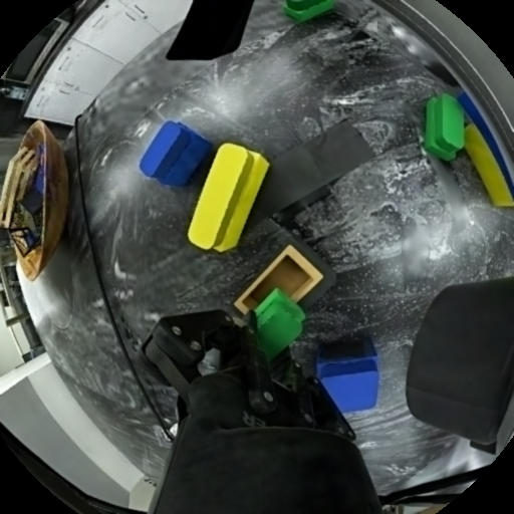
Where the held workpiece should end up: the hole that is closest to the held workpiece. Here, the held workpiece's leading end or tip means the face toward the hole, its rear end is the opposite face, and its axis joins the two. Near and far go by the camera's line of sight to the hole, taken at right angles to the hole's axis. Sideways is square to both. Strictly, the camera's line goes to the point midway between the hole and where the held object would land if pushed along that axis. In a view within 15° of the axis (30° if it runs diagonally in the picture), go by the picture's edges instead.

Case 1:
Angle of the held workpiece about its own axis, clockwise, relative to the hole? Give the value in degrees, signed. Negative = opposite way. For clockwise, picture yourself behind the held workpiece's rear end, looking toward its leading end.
0

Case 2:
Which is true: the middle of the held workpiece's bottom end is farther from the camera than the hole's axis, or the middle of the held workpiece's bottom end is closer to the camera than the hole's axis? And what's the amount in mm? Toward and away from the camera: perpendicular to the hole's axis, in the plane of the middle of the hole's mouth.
28 mm farther

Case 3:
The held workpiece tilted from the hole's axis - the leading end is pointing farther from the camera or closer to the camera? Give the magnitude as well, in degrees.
8 degrees farther

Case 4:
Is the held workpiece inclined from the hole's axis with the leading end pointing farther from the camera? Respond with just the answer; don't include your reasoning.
yes

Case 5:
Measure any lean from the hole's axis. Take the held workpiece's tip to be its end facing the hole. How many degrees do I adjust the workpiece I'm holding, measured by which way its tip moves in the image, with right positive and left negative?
13°

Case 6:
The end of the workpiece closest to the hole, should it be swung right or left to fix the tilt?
It should be swung right.

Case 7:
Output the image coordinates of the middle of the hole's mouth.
[276, 291]

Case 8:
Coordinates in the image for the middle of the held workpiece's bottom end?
[265, 322]

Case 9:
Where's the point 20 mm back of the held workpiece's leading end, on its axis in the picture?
[266, 333]

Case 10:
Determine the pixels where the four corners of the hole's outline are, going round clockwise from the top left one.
[287, 253], [314, 279], [265, 324], [241, 301]

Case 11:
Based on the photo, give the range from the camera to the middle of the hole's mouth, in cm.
19.2 cm

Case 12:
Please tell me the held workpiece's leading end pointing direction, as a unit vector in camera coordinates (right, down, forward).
[0.01, -0.16, 0.99]

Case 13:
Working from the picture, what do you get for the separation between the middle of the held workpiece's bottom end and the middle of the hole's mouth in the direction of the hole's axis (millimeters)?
9

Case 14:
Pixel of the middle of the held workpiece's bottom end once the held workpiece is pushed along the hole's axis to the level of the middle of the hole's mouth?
[267, 318]
